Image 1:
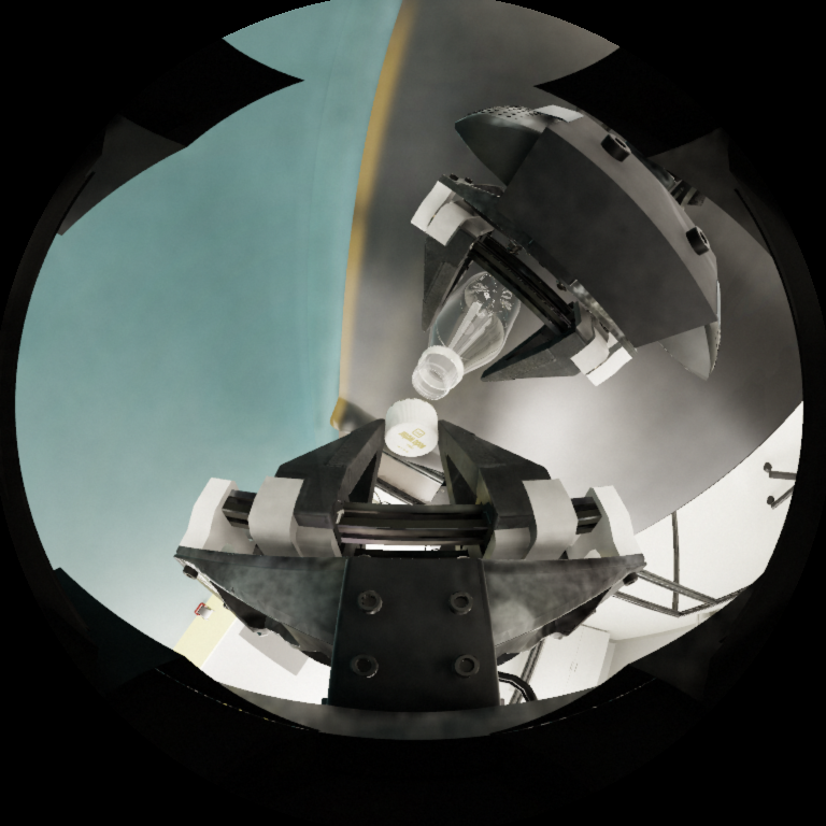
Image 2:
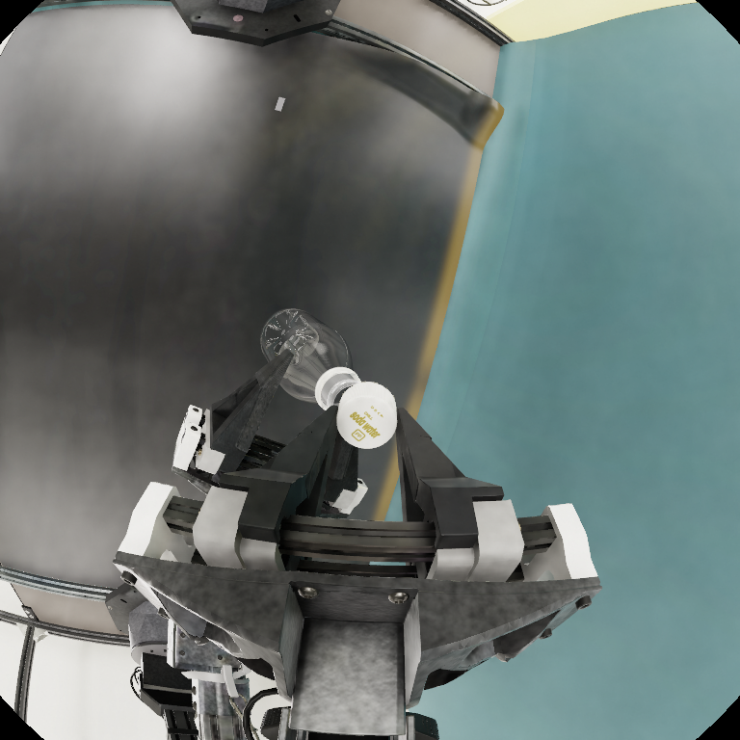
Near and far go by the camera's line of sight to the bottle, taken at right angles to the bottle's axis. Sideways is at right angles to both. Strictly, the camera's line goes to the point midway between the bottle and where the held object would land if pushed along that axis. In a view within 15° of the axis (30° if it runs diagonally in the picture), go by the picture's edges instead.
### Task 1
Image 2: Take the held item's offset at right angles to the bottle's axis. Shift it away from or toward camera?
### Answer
Away
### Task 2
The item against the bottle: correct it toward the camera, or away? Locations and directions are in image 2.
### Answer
away
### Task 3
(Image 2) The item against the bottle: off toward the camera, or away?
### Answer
toward the camera
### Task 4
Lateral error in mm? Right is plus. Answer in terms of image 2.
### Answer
5.0 mm
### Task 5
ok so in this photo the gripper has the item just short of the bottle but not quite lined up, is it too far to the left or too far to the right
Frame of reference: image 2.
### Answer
too far to the right
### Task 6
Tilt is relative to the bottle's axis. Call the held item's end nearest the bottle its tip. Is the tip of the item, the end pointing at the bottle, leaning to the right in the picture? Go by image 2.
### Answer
Yes
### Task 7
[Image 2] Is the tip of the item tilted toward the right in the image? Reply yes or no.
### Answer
yes
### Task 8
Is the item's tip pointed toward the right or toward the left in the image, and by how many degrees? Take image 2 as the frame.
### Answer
Toward the right, 20°
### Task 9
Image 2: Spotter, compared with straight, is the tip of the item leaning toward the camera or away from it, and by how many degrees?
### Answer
Away from the camera, 17°
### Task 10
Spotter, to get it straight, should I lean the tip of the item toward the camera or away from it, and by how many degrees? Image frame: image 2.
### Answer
Toward the camera, 17°
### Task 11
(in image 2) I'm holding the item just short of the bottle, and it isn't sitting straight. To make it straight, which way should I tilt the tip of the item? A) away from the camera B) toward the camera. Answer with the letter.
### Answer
B
